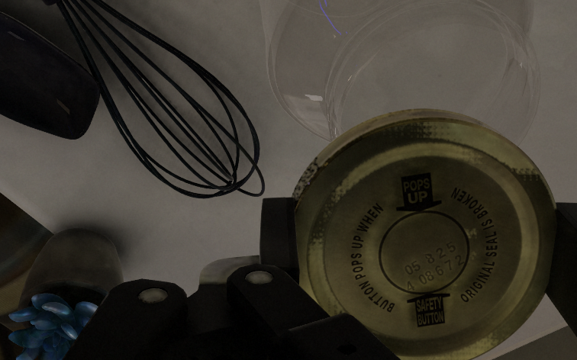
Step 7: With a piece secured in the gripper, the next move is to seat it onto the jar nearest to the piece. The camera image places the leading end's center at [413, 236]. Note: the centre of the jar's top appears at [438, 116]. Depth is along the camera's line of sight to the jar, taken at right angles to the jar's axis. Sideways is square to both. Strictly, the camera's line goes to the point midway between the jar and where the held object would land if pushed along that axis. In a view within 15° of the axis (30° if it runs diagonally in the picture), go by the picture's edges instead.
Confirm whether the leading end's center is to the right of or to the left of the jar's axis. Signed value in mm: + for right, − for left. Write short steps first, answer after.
Leading end at [413, 236], jar at [438, 116]
Gap along the axis ≈ 34.2 mm
Pushed straight on, it lands at [381, 154]
Its miss has a component of 68.4 px left
Scale that way ≈ 3.57 px/mm
Offset = 68.4 / 3.57 = 19.2 mm
So: -19.2
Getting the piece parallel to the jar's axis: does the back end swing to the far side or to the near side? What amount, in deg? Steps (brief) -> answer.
If it were straight, the piece would be seen about 48° from end-on
It's seen about 26° from end-on
Its back end leans 48 - 26 = 22° to the near side, so its leading end points to the far side
So: far side, 22 deg
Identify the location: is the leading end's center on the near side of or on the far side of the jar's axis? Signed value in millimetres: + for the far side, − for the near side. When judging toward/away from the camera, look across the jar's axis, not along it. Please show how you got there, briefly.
Leading end at [413, 236], jar at [438, 116]
Gap along the axis ≈ 34.2 mm
Pushed straight on, it lands at [381, 154]
Its miss has a component of 10.0 px to the far side
Scale that way ≈ 2.69 px/mm
Offset = 10.0 / 2.69 = 3.7 mm
So: 3.7
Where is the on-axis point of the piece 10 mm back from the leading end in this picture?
[422, 252]
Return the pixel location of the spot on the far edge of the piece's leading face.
[467, 335]
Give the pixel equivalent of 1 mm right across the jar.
3.7
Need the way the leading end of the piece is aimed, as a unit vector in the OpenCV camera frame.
[-0.03, -0.31, 0.95]
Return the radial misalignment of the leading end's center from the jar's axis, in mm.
19.5 mm
